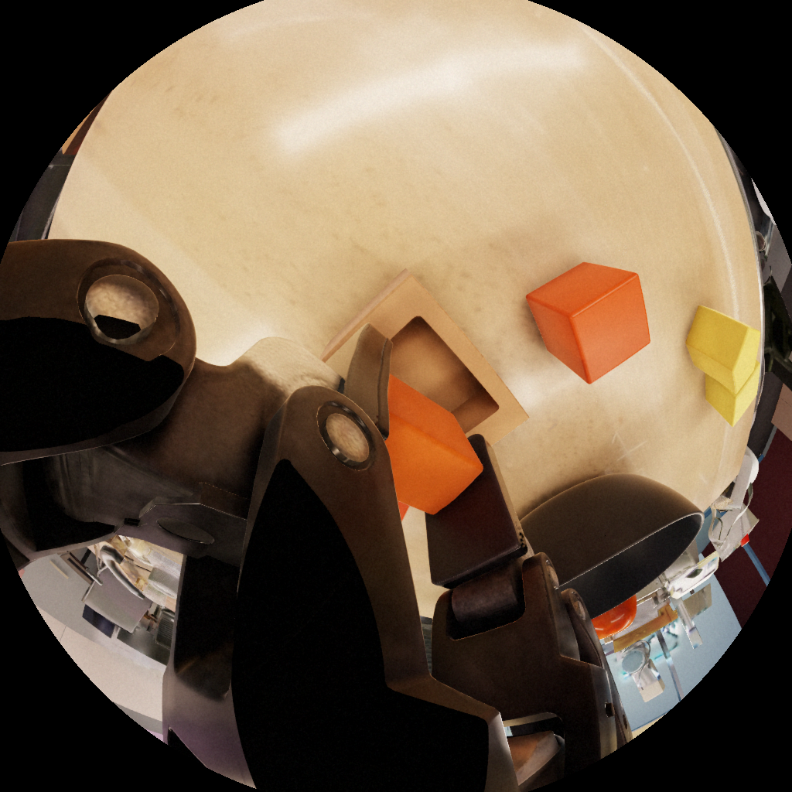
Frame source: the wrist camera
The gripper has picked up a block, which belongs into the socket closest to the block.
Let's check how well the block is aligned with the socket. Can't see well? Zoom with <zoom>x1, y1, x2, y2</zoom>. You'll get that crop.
<zoom>170, 270, 580, 680</zoom>
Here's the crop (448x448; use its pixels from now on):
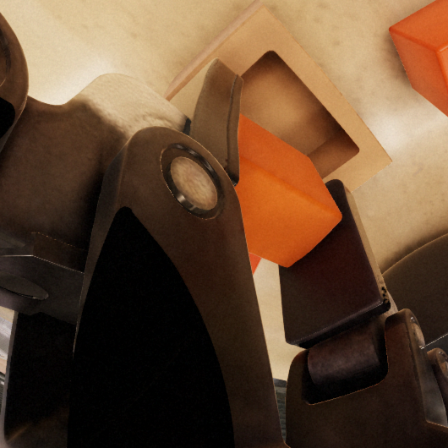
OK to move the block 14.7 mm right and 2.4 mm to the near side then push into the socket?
Not yet. Tilt the block's rear end 7.5 deg left and 4.8 deg to the far side, pivoting on its leading end. Twist it 10.5 deg clockwise, as seen from its rear end. Then make that move, and guide it straight in.
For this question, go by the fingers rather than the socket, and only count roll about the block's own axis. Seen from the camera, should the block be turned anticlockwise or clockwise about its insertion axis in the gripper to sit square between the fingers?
Clockwise
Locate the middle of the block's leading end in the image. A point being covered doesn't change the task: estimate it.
(238, 152)
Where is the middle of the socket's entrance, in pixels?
(289, 130)
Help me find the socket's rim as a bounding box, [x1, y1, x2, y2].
[205, 47, 361, 194]
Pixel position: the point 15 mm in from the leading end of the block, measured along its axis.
(245, 180)
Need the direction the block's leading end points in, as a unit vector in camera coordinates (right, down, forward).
[-0.14, -0.39, 0.91]
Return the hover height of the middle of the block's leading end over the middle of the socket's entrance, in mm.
4.0 mm
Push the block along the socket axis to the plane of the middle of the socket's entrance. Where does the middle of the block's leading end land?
(238, 144)
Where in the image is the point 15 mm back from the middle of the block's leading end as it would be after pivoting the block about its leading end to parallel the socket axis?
(238, 185)
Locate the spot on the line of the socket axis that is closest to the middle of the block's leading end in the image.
(291, 137)
